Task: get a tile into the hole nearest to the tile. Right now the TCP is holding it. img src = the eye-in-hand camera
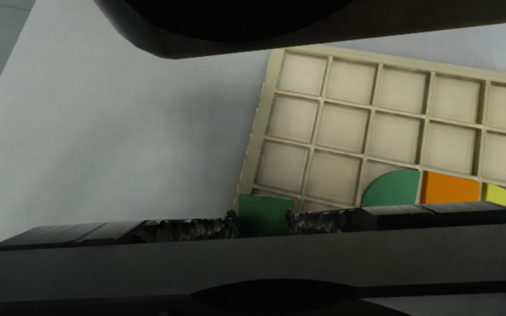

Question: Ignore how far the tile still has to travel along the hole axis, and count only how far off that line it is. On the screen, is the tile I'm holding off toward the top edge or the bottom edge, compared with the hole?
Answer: bottom

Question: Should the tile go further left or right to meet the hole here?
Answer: right

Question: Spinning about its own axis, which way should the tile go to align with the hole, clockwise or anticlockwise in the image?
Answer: It should go clockwise.

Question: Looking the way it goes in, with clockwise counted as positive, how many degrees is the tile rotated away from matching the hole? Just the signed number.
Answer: -6

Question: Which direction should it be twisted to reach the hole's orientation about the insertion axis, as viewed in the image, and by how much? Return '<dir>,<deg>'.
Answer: clockwise,6
